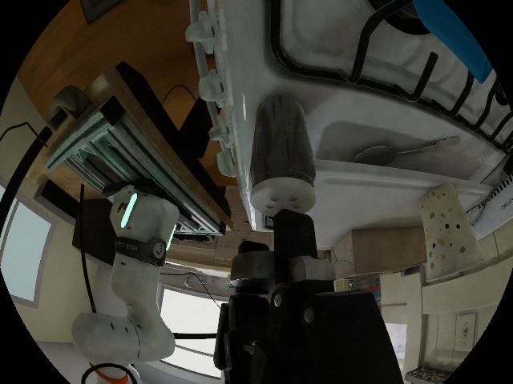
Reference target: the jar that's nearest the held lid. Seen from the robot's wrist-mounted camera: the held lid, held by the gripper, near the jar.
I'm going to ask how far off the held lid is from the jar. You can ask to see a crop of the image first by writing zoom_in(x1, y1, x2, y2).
zoom_in(190, 160, 340, 310)
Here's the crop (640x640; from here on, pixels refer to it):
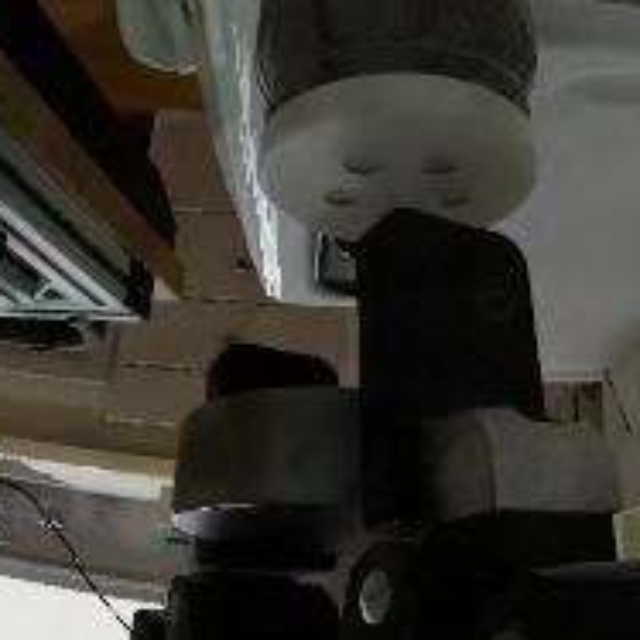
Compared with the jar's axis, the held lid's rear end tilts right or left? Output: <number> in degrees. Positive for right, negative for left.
0.9
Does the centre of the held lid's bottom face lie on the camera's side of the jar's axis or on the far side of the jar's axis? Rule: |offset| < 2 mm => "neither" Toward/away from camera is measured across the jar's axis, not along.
far side
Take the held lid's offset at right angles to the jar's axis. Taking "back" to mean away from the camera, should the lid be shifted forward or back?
forward
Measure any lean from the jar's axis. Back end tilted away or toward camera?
toward
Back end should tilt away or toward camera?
away
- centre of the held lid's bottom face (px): (340, 437)
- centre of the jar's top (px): (398, 190)
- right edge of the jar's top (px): (538, 190)
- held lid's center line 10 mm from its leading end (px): (338, 507)
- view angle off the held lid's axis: 73.7 degrees
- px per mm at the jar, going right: 7.3
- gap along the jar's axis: 32.1 mm
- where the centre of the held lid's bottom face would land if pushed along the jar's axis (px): (348, 228)
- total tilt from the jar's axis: 6.5 degrees
